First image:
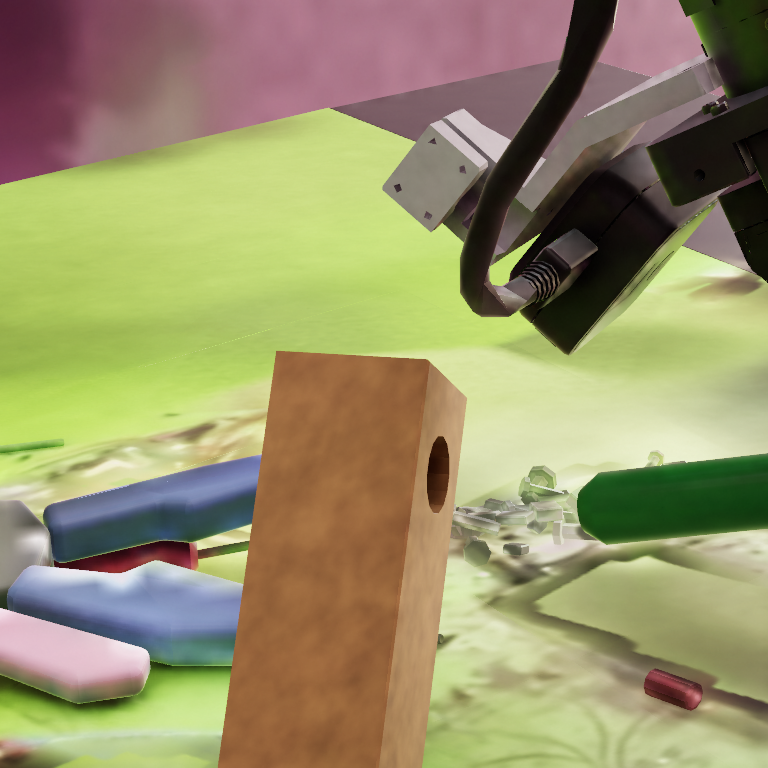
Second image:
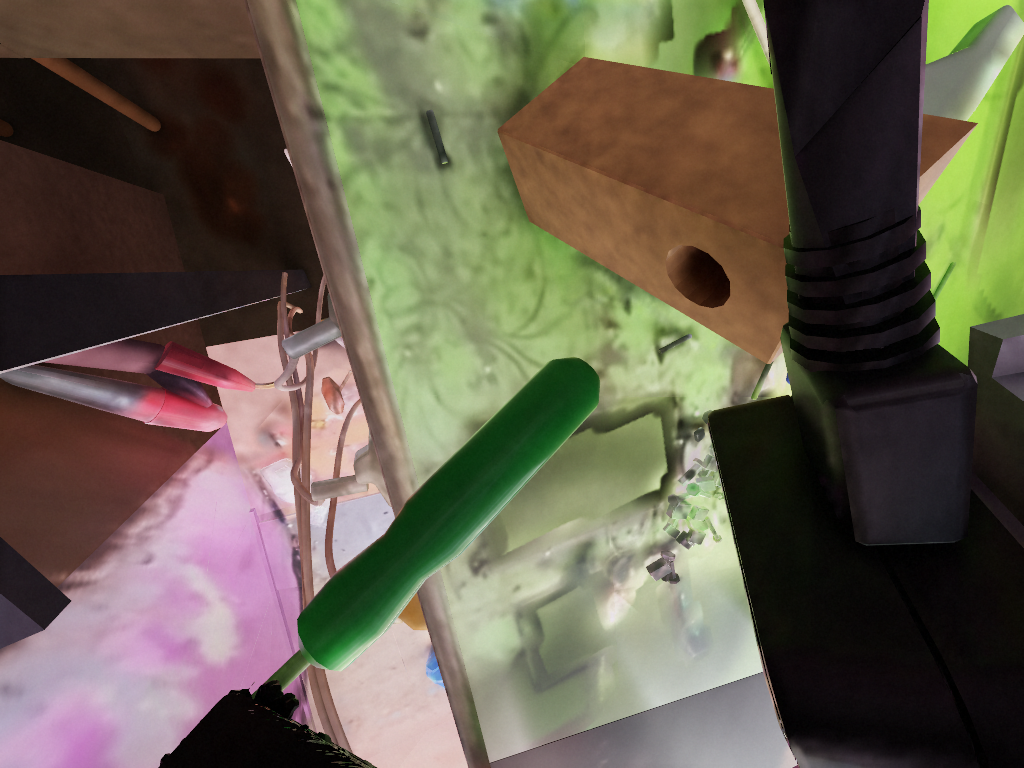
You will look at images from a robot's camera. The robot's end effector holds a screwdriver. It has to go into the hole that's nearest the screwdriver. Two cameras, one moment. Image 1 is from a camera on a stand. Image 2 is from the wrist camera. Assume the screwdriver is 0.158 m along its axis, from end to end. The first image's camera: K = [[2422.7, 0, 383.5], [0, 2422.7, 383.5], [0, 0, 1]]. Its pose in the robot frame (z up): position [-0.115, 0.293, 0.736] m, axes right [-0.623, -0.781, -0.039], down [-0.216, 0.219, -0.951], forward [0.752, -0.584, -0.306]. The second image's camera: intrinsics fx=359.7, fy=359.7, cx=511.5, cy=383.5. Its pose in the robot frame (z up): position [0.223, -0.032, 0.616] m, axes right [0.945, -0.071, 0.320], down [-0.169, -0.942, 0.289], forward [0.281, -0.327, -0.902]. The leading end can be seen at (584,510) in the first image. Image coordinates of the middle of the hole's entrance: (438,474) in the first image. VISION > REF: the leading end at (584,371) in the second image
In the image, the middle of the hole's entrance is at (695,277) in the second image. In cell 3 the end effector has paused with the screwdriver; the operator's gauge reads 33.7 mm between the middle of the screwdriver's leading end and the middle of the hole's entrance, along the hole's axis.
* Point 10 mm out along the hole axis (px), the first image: (480,477)
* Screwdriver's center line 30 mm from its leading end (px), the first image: (708,496)
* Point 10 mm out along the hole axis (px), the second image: (666,304)
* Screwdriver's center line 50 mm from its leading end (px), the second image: (439,518)
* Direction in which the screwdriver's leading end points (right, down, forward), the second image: [0.70, -0.66, 0.28]
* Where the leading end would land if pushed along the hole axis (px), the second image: (678,287)
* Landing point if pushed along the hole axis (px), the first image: (443,500)
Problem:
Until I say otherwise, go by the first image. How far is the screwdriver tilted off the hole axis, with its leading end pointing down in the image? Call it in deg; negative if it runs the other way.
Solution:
10
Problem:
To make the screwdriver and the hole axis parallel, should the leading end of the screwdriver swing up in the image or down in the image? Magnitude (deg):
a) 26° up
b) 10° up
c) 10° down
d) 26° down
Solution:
b
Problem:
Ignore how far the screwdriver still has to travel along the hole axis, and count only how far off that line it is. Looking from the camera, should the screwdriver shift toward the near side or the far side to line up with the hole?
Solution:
Near side
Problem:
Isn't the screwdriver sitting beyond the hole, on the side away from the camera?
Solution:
Yes
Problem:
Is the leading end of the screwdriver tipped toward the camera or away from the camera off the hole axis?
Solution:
Away
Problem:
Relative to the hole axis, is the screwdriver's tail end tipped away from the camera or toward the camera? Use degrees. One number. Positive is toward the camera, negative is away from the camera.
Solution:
9
